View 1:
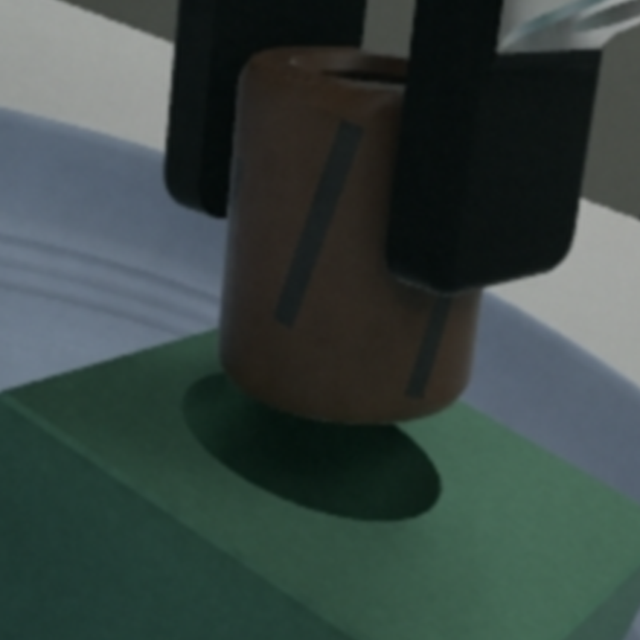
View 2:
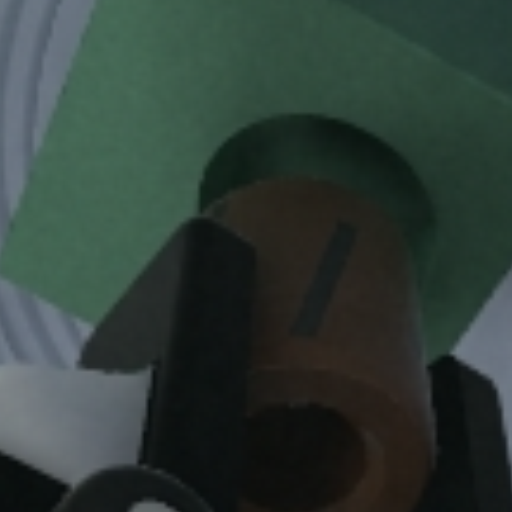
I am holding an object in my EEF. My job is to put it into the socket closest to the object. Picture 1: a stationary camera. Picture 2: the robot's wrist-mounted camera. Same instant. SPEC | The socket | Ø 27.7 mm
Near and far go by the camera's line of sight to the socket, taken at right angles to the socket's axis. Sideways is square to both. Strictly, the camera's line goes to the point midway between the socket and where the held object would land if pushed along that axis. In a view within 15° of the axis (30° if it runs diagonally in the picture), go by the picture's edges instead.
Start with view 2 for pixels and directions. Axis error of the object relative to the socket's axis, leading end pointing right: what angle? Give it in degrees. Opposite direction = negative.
-14

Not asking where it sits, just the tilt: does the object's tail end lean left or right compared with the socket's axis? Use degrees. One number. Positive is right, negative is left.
14

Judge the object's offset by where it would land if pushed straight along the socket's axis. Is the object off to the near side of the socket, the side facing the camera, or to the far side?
far
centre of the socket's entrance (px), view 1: (312, 441)
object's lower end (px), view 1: (342, 378)
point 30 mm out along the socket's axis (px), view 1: (418, 172)
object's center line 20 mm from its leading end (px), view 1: (362, 185)
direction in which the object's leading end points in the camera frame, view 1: [-0.10, 0.96, 0.25]
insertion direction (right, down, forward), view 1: [-0.34, 0.90, 0.28]
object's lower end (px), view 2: (295, 270)
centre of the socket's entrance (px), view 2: (315, 226)
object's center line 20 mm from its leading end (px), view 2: (294, 388)
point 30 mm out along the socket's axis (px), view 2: (238, 388)
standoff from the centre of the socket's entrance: 7 mm
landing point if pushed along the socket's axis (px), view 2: (311, 237)
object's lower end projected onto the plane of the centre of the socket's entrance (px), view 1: (319, 437)
